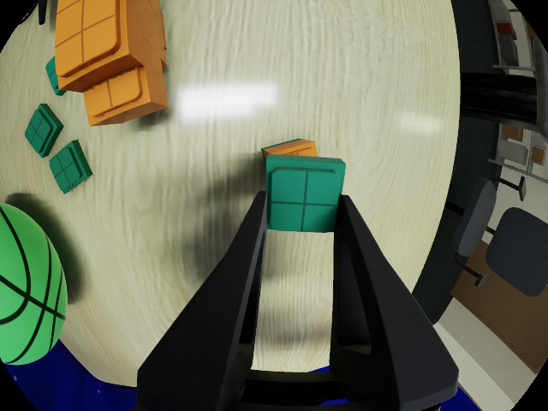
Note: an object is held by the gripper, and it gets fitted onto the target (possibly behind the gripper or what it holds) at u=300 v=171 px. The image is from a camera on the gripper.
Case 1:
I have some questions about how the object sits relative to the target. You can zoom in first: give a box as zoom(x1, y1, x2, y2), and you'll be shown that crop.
zoom(180, 90, 350, 260)
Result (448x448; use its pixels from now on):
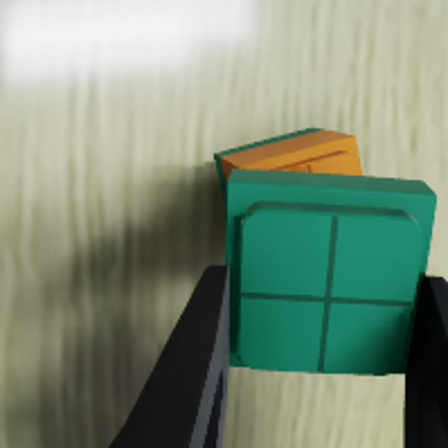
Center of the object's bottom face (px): (322, 263)
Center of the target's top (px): (318, 215)
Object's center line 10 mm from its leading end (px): (326, 287)
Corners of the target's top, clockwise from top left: (255, 177), (358, 149), (374, 249), (278, 280)
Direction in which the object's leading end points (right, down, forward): [0.06, -0.44, 0.90]
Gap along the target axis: 40.8 mm
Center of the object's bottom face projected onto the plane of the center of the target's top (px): (255, 212)
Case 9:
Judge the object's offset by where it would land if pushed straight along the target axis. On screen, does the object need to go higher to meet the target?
No
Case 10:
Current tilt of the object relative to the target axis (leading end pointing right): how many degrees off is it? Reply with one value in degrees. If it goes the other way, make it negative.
18.9
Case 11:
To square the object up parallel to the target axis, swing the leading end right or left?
Left
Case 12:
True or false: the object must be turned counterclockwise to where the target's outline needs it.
True
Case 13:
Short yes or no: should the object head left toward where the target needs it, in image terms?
No
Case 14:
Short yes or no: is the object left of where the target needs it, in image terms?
Yes
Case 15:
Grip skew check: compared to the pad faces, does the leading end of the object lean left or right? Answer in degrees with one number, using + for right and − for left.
-0.1
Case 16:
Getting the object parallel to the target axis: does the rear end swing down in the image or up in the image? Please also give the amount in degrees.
3.7 degrees up
